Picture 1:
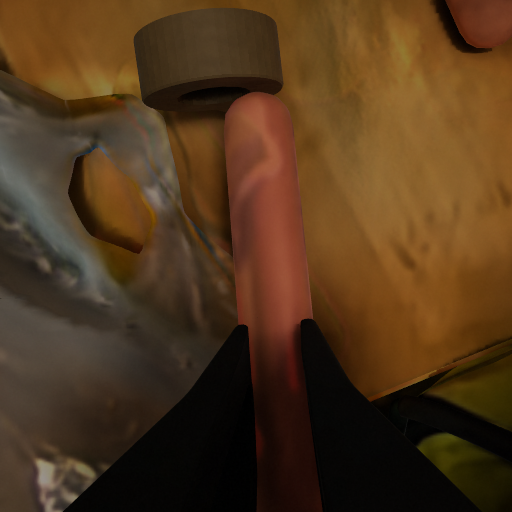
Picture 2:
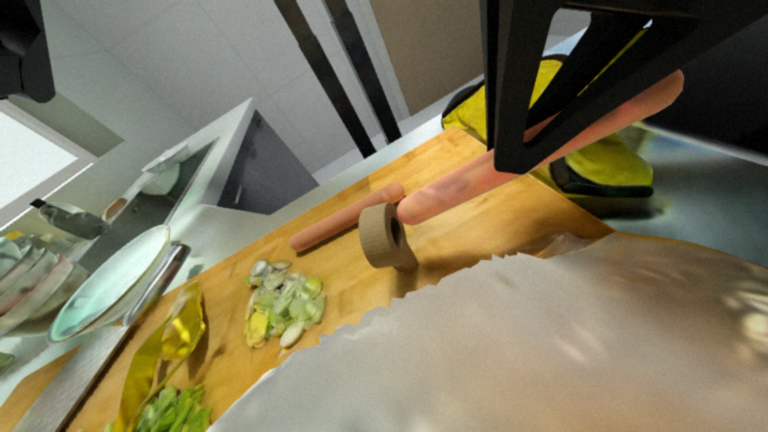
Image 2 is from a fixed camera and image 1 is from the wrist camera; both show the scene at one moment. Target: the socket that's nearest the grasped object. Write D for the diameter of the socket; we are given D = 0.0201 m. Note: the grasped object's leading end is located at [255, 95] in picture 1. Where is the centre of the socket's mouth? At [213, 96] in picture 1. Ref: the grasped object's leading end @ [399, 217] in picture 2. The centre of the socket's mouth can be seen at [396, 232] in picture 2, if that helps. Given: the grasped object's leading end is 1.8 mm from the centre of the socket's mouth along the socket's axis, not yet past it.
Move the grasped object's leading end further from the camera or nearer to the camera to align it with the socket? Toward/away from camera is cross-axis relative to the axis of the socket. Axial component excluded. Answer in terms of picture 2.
Nearer

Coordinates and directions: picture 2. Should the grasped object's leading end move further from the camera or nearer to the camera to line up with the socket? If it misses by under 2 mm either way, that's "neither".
Nearer

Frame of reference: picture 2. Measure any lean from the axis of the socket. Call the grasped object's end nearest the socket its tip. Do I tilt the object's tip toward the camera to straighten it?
Yes.

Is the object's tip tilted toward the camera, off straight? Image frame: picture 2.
No.

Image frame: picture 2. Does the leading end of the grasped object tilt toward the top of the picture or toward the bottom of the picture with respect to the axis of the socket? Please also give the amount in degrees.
12° down
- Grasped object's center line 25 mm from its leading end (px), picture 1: [263, 183]
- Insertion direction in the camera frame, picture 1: [-0.12, -0.99, -0.10]
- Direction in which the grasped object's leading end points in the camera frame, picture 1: [-0.08, -0.98, 0.17]
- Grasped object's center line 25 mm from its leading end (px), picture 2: [433, 199]
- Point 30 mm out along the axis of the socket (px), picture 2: [445, 221]
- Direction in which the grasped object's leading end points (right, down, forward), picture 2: [-0.77, 0.41, 0.48]
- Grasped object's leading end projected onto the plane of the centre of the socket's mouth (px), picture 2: [396, 217]
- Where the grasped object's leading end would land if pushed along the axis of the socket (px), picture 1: [254, 88]
